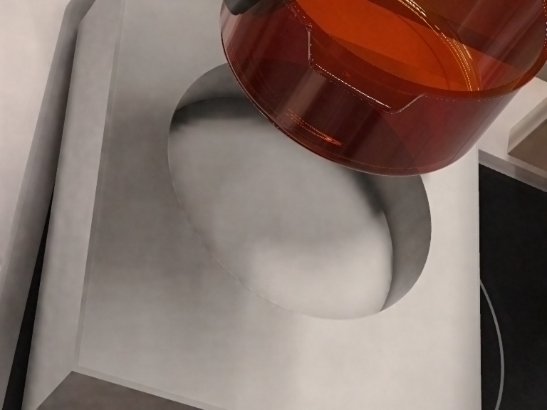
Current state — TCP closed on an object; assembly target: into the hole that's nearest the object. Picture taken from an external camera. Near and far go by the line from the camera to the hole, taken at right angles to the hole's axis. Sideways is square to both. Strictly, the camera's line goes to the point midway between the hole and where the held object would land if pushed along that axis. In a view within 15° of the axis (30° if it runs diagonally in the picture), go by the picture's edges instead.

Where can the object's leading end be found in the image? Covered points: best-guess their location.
(350, 67)
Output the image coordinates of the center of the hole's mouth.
(303, 184)
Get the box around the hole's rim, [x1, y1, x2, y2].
[168, 58, 431, 319]
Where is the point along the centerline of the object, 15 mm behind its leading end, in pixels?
(373, 31)
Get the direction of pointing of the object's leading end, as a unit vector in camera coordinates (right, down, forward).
[-0.38, 0.60, 0.71]
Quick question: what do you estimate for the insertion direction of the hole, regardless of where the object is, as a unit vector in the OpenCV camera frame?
[-0.47, 0.48, 0.74]
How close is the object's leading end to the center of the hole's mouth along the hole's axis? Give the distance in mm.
20 mm
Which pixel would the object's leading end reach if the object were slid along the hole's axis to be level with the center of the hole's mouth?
(315, 104)
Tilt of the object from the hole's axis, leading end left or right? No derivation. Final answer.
right
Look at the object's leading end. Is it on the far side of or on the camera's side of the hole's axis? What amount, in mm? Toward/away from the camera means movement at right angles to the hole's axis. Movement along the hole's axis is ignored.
26 mm to the far side
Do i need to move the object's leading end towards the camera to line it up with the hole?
yes
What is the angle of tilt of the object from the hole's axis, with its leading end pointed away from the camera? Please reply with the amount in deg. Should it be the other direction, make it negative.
-2
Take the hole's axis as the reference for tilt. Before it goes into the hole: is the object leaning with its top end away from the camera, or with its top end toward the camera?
away
